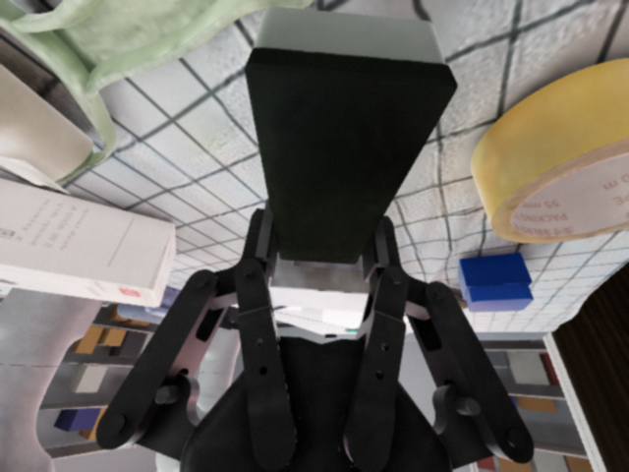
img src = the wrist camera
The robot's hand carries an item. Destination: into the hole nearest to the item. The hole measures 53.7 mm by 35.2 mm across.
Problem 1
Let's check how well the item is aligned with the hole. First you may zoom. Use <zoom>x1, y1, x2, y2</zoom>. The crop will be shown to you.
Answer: <zoom>130, 0, 500, 370</zoom>
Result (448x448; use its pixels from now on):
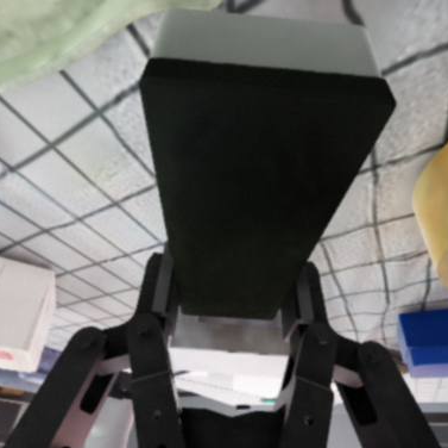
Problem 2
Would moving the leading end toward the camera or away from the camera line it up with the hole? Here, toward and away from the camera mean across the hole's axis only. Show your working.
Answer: Leading end at (228, 293), hole at (243, 296)
Gap along the axis ≈ 10.8 mm
Pushed straight in, it lands at (227, 301)
Its miss has a component of 8.5 px toward the camera
Scale that way ≈ 1.55 px/mm
Offset = 8.5 / 1.55 = 5.5 mm
So: Away
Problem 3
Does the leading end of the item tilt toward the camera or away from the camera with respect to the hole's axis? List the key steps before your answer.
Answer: Leading end at (228, 293)
50 mm back along its center line: (237, 235)
If it were straight, that would be at (237, 232)
The difference has a component of 3.2 px toward the camera
At about 2.01 px/mm, that's 3.2 / 2.01 = 1.6 mm
Its rear end leans asin(1.6 / 50) = 2° that way, so its leading end points away from the camera
So: Away
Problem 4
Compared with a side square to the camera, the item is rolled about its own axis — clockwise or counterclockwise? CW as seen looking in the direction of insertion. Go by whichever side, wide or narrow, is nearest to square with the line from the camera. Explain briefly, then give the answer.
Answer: Across its leading end, its midline runs from (184, 290) to (271, 295)
Square to the camera, that would run from (185, 285) to (271, 300)
So it's rolled about 6° counterclockwise
So: Counterclockwise
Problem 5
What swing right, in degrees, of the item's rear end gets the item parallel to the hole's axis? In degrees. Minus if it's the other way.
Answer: 0
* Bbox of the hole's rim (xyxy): [194, 267, 291, 328]
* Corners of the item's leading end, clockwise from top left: (187, 266), (270, 272), (272, 321), (181, 315)
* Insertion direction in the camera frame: [-0.06, 0.49, 0.87]
